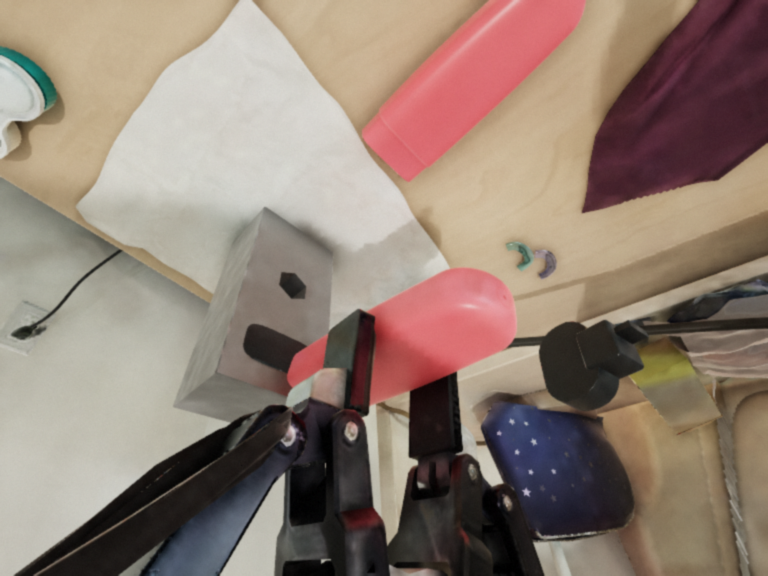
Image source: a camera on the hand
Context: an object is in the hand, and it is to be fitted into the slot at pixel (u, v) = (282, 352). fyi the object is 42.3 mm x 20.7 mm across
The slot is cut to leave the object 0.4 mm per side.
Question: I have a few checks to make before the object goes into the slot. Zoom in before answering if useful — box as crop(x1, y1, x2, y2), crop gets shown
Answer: crop(130, 126, 580, 576)
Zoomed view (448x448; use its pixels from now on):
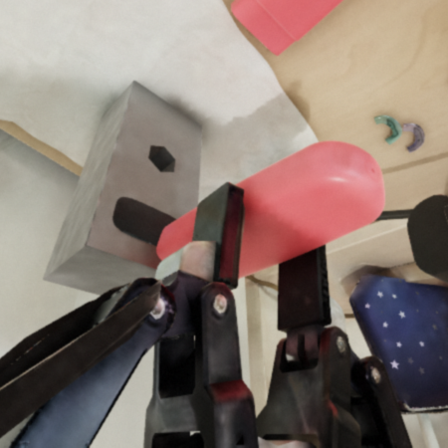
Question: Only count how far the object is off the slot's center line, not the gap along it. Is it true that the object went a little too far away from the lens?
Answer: Yes
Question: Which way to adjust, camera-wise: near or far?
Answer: Near.
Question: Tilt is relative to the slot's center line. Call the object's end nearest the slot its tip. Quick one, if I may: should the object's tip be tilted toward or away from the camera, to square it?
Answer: Toward
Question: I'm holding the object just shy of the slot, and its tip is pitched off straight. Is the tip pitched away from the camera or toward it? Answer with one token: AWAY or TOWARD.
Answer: AWAY
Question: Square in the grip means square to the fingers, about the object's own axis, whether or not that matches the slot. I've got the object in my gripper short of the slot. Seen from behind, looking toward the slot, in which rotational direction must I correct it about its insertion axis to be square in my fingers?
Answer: Counter-clockwise
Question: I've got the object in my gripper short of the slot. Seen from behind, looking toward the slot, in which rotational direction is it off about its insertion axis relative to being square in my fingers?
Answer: Clockwise
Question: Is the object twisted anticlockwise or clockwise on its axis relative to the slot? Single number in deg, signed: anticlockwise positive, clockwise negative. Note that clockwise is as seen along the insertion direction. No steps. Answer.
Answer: -7
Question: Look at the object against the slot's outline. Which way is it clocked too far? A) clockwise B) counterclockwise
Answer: A
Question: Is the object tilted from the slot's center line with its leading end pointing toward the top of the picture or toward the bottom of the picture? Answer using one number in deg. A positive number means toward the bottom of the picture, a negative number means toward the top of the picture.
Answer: -1
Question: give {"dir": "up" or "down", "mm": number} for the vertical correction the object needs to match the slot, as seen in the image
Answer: {"dir": "up", "mm": 25}
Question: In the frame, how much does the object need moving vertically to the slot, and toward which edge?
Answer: 25 mm, toward the top edge
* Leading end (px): (195, 255)
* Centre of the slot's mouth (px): (152, 225)
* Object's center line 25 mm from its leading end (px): (223, 241)
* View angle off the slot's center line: 43 deg
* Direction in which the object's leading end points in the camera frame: [-0.63, 0.43, 0.64]
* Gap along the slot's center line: 12 mm
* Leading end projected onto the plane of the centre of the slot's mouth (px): (181, 264)
